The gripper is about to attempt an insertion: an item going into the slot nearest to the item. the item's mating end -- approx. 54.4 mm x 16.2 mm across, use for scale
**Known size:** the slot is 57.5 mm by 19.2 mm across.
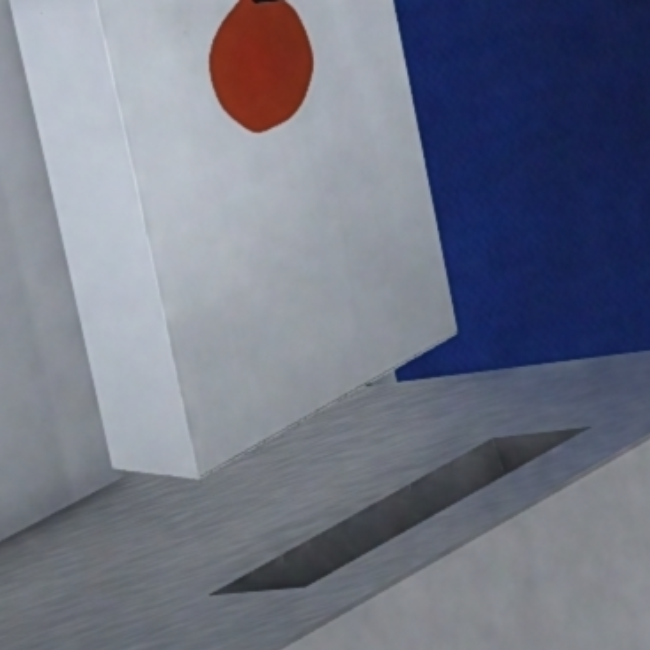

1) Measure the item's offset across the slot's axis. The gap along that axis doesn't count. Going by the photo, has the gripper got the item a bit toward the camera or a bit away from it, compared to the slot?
A bit away from the camera, 23.7 mm.
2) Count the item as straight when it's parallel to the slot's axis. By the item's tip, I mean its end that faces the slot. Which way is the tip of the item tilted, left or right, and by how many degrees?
Left, 7 degrees
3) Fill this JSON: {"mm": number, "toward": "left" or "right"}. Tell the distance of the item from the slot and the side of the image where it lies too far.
{"mm": 9.8, "toward": "left"}
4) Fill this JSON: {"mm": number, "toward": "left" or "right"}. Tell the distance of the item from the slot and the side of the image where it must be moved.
{"mm": 9.8, "toward": "right"}
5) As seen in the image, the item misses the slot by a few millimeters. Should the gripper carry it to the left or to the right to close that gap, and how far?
To the right, 9.8 mm
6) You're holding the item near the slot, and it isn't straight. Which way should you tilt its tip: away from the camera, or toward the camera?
toward
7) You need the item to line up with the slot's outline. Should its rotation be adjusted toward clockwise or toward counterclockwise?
It should be adjusted toward clockwise.
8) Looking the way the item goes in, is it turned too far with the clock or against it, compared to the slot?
Against it
